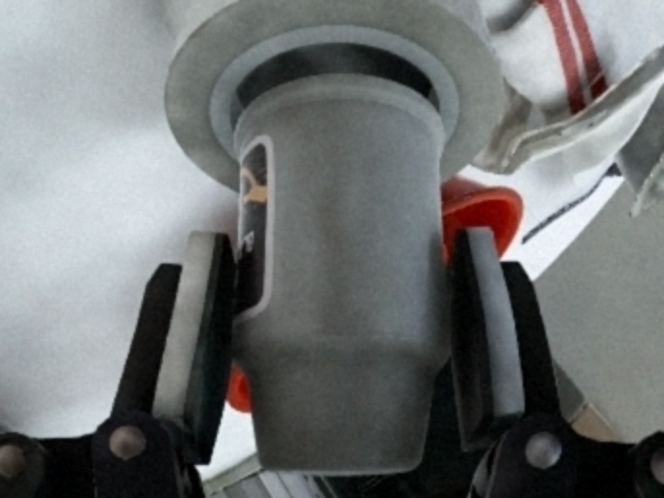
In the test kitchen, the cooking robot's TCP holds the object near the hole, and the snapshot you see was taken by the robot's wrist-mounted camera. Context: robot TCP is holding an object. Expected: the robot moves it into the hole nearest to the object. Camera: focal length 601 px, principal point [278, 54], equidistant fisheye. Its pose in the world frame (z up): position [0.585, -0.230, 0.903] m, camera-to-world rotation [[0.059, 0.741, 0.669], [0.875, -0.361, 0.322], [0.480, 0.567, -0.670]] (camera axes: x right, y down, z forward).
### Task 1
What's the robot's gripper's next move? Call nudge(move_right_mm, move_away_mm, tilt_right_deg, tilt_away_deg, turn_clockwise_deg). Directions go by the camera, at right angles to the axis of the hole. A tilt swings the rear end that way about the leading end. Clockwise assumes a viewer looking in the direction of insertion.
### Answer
nudge(-0.8, -2.6, 0, -5, 0)
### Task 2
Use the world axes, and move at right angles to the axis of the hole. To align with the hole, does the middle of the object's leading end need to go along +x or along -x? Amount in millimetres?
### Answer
-x, 2.6 mm
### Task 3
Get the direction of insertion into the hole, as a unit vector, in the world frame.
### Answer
[0.00, 0.52, -0.86]
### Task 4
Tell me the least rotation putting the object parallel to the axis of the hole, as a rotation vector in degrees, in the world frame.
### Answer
[0, -4, -3]
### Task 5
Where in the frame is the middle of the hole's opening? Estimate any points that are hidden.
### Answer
[335, 121]
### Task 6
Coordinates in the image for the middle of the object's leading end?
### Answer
[339, 136]
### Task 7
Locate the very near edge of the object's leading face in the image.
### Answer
[337, 67]
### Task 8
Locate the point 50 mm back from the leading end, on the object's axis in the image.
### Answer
[343, 362]
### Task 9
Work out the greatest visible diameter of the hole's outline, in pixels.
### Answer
210 px
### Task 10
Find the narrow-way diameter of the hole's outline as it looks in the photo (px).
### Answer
139 px
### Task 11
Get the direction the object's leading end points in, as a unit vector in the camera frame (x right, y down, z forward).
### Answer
[0.04, -0.73, 0.68]
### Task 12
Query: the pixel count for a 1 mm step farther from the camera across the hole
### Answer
3.0
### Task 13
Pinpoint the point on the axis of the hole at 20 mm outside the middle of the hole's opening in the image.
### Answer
[337, 196]
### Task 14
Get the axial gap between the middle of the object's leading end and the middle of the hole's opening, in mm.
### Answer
2.2 mm
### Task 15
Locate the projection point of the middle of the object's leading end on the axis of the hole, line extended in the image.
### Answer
[335, 128]
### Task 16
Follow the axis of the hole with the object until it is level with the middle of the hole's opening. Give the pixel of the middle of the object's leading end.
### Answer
[339, 128]
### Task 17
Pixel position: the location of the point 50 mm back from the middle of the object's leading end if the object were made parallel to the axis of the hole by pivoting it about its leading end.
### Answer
[344, 355]
